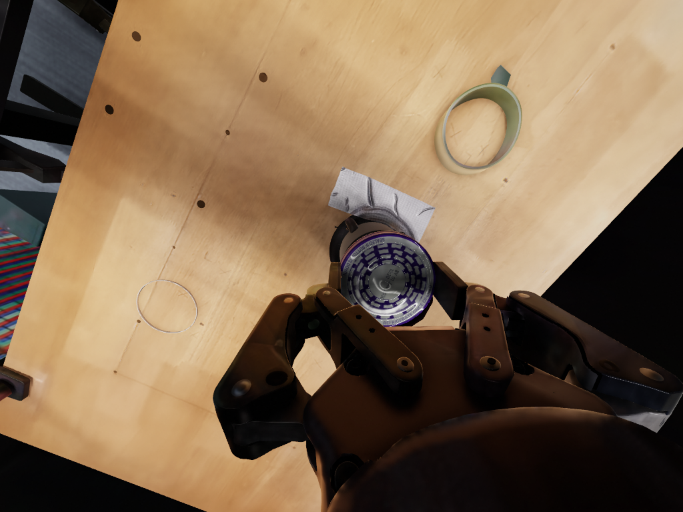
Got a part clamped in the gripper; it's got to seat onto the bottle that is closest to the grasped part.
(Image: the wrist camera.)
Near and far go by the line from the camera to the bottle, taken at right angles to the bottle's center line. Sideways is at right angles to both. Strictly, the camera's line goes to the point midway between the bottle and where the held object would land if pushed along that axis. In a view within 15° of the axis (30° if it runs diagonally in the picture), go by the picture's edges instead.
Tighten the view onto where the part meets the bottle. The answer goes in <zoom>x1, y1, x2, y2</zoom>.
<zoom>260, 150, 480, 370</zoom>
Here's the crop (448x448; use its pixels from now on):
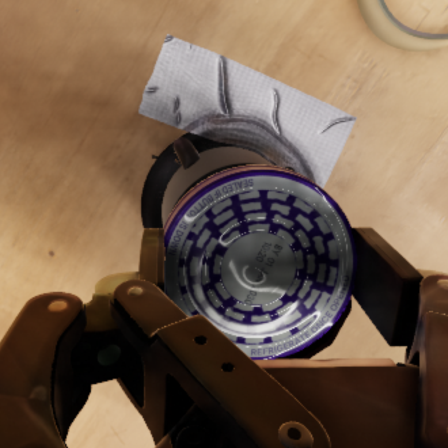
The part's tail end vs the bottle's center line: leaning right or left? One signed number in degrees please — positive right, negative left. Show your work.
Leading end at [253, 262]
10 mm back along its center line: [259, 271]
If it were straight, that would be at [259, 273]
The difference has a component of 1.3 px right
At about 3.11 px/mm, that's 1.3 / 3.11 = 0.4 mm
Its tail end leans asin(0.4 / 10) = 2° that way, so its leading end points left
Answer: 2
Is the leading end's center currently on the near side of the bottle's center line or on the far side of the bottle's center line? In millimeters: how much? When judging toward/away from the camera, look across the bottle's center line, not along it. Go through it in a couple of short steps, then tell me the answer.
Leading end at [253, 262], bottle at [271, 300]
Gap along the axis ≈ 8.5 mm
Pushed straight on, it lands at [249, 253]
Its miss has a component of 52.2 px to the near side
Scale that way ≈ 2.5 px/mm
Offset = 52.2 / 2.5 = 20.9 mm
Answer: near side, 20.9 mm
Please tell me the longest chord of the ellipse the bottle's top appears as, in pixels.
163 px
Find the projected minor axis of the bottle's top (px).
144 px
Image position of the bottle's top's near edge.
[237, 231]
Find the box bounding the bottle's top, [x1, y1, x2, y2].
[192, 224, 351, 370]
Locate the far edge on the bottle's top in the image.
[303, 363]
